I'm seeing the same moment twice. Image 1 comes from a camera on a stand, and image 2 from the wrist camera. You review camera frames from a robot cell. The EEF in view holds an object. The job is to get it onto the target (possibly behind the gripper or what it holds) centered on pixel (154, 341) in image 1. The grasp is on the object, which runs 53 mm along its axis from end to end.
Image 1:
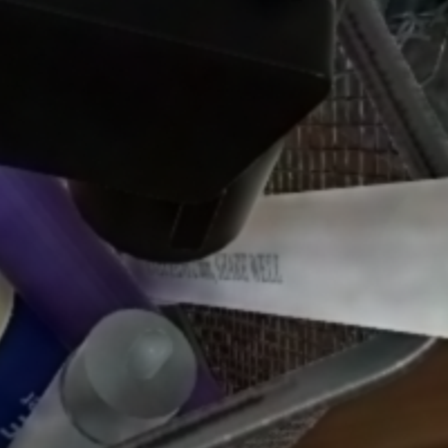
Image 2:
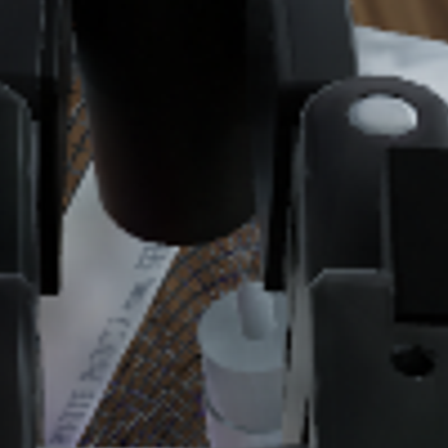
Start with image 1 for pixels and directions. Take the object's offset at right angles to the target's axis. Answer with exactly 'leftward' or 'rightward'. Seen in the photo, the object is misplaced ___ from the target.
rightward

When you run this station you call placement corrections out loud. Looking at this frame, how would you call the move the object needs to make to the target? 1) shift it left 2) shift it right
1

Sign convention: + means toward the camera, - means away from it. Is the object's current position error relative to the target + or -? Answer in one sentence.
The error is -.

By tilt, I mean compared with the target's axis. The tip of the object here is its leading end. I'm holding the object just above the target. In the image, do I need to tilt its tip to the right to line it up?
Yes
